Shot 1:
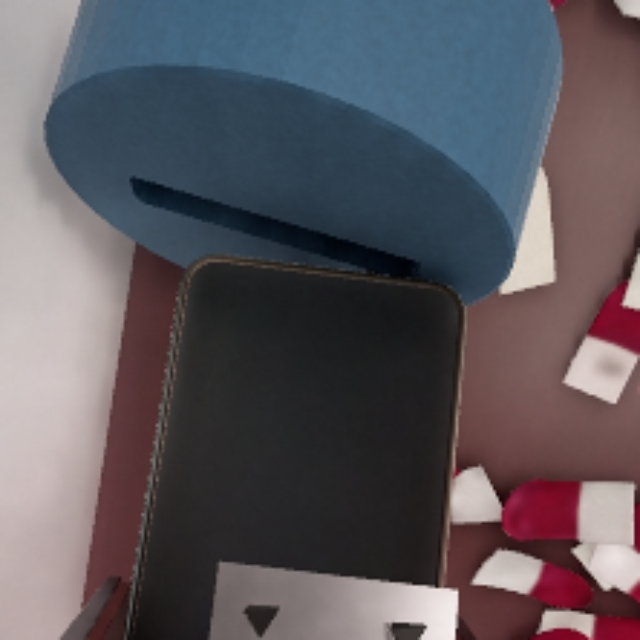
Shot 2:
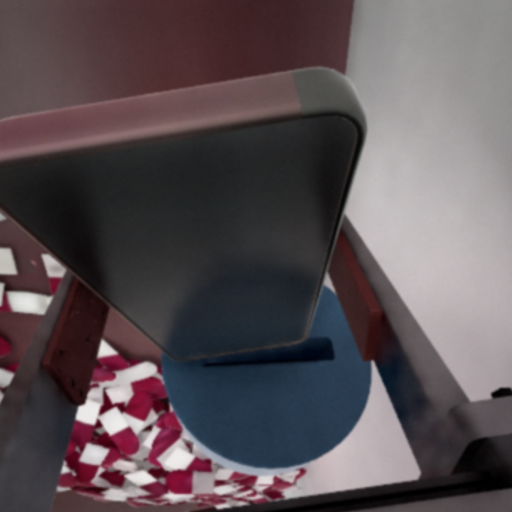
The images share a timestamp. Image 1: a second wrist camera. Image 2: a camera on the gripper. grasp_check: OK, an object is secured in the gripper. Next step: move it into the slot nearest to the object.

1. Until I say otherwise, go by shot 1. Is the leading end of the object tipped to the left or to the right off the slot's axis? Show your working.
Leading end at [325, 274]
50 mm back along its center line: [304, 446]
If it were straight, that would be at [278, 444]
The difference has a component of 24.1 px to the right
At about 3.62 px/mm, that's 24.1 / 3.62 = 6.7 mm
Its tail end leans asin(6.7 / 50) = 8° that way, so its leading end points to the left
Answer: left
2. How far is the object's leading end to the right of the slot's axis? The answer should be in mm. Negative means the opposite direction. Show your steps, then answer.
Leading end at [325, 274], slot at [275, 231]
Gap along the axis ≈ 6.5 mm
Pushed straight in, it lands at [331, 252]
Its miss has a component of 60.2 px to the right
Scale that way ≈ 3.56 px/mm
Offset = 60.2 / 3.56 = 16.9 mm
Answer: +16.9
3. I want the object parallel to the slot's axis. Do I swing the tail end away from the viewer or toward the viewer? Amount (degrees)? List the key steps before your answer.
If it were straight, the object would be seen about 70° from end-on
It's seen about 63° from end-on
Its tail end leans 70 - 63 = 7° toward the viewer, so its leading end points away from the viewer
Answer: away, 7°
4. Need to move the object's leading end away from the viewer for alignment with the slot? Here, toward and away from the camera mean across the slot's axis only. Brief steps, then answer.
Shot 1: leading end at [325, 274], slot at [275, 231]
Shot 2: leading end at [239, 343], slot at [267, 351]
Let g be the gap along the axis, d the offset away from shot 1's camera, and s the offset to the right in shot 1
s ≈ 16.9 mm
In shot 1 it looks 7.2 mm out along the axis: 0.92 g + 0.38 d - 0.02 s = 7.2
In shot 2 it looks 0.0 mm out along the axis: 0.37 g + 0.87 d - 0.34 s = 0.0
Solving: g = 6.6 mm, d = 3.8 mm
Answer: no
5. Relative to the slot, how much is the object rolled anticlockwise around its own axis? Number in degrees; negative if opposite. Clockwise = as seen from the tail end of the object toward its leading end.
+4
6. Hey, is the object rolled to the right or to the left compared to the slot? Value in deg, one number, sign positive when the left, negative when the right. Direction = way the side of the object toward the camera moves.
+4
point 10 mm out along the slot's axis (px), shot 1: [265, 265]
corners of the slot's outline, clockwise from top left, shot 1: [128, 175], [423, 263], [407, 281], [136, 200]
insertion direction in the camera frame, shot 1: [0.27, -0.96, 0.04]
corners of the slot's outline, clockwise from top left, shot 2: [199, 342], [330, 336], [335, 360], [199, 366]
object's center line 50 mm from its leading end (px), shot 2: [230, 316]
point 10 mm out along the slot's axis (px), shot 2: [268, 345]
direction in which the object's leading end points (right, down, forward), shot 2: [0.08, 0.42, 0.90]
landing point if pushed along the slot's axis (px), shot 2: [239, 347]
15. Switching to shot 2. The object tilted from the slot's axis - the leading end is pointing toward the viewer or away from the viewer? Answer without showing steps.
away
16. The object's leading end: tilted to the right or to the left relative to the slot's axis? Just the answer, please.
right
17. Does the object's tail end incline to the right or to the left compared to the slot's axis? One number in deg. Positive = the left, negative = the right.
+6
